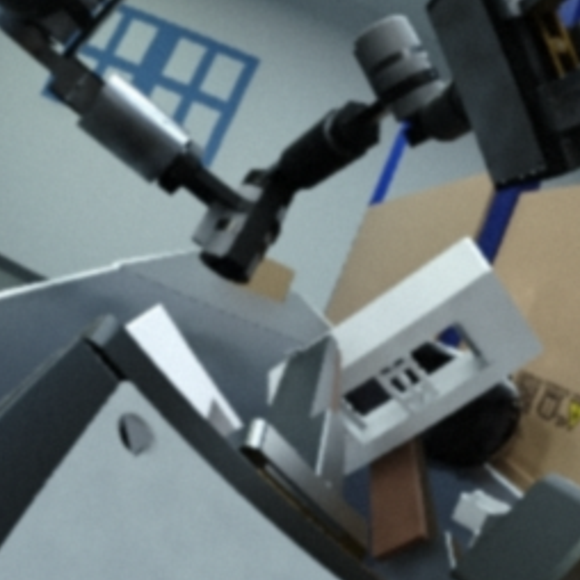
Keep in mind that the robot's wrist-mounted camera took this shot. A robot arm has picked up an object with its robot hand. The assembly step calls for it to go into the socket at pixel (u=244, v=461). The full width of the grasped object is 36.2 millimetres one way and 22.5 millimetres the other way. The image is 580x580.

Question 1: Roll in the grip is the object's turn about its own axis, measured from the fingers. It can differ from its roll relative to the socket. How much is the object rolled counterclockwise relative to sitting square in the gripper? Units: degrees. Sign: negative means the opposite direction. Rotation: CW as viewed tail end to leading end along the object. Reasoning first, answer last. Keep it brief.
Across its leading end, its midline runs from (265, 393) to (336, 459)
Square in the fingers, that would run from (265, 389) to (336, 463)
So it's rolled about 6° counterclockwise
So: 6
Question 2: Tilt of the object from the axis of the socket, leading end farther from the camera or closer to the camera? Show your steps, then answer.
If it were straight, the object would be seen about 79° from end-on
It's seen about 66° from end-on
Its tail end leans 79 - 66 = 13° closer to the camera, so its leading end points farther from the camera
So: farther
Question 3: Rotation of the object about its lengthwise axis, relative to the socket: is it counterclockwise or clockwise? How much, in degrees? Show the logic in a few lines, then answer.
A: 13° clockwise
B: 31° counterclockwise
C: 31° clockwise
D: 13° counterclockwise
Across its leading end, its midline runs from (265, 393) to (336, 459)
Matched to the socket, that would run from (267, 386) to (335, 467)
So it's rolled about 13° counterclockwise
So: D
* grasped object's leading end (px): (302, 428)
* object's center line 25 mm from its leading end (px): (364, 389)
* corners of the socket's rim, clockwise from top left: (213, 397), (282, 489), (281, 529), (200, 426)
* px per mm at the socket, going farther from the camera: 1.0
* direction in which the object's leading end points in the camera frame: [-0.81, 0.58, 0.12]
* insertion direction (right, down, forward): [-0.84, 0.53, -0.11]
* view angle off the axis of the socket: 72°
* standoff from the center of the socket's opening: 17.8 mm
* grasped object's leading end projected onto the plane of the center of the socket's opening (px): (256, 454)
